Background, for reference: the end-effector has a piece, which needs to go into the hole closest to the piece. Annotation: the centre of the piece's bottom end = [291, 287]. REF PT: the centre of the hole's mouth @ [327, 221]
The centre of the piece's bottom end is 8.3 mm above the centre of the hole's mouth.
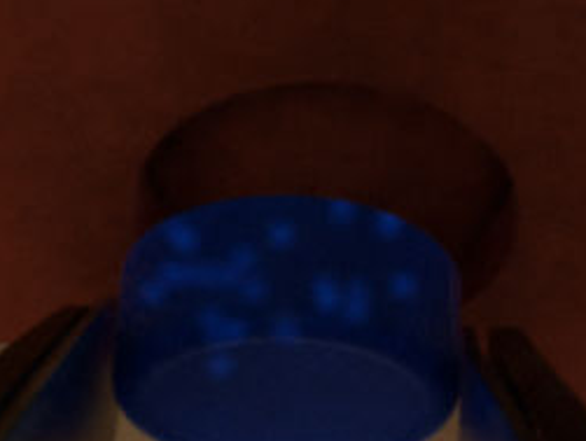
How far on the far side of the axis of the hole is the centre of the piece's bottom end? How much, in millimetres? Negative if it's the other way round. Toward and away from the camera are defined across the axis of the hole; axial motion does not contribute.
-0.2
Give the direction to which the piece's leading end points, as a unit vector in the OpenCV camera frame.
[-0.01, -0.81, 0.58]
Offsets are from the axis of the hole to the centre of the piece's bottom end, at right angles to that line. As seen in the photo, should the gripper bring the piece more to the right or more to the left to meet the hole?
It should bring it more to the right.
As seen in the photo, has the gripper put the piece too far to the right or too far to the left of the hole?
It has put it too far to the left.
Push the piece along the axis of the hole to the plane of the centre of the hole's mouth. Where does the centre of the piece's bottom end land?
[296, 218]
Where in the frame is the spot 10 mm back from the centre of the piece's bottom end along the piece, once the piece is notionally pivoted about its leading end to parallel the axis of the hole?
[285, 377]
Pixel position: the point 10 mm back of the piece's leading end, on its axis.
[287, 387]
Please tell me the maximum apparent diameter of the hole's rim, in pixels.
387 px
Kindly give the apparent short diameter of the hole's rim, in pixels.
256 px
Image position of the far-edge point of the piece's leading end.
[288, 366]
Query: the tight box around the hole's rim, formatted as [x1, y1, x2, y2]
[133, 82, 520, 339]
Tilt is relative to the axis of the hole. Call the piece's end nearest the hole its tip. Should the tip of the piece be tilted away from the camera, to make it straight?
Yes
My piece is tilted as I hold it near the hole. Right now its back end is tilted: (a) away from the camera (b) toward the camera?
a
